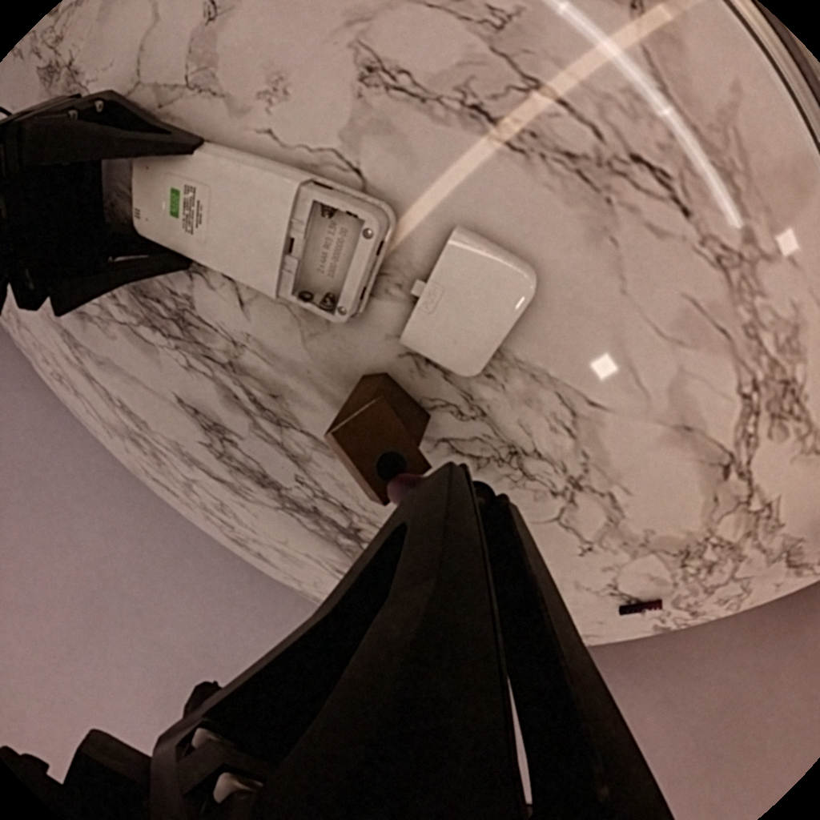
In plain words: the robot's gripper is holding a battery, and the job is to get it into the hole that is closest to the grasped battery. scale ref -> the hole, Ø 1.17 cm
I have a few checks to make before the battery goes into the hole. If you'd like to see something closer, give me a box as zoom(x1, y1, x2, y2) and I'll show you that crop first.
zoom(310, 420, 430, 540)
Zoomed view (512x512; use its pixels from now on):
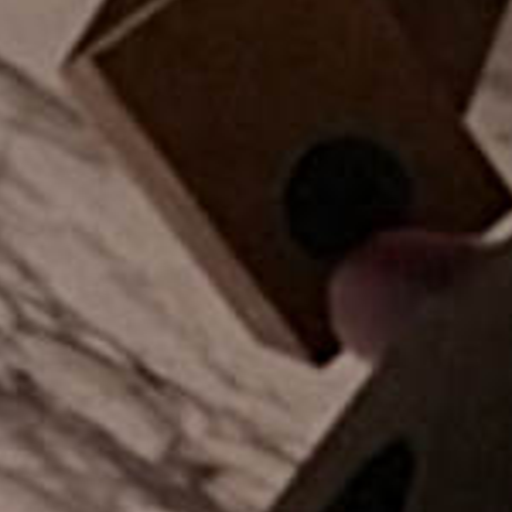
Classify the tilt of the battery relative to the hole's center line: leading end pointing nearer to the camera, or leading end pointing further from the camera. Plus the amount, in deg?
nearer, 1 degree
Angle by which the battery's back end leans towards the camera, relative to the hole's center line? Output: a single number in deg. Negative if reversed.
-1
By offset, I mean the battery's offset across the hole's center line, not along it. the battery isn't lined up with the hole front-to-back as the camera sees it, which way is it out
forward, toward the camera
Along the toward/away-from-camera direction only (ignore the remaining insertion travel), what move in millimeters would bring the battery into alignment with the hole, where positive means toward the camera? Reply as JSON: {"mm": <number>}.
{"mm": -4}
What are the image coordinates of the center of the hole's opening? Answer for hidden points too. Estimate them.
(349, 202)
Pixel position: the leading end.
(396, 301)
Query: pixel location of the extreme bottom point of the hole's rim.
(339, 267)
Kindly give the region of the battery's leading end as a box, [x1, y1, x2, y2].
[326, 229, 463, 372]
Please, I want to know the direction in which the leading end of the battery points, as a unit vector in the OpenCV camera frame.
[-0.35, 0.12, 0.93]
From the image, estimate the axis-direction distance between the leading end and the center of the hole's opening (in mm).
27 mm
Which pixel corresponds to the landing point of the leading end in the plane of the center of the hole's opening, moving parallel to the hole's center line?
(295, 276)
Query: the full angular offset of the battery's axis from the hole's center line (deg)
1 degree
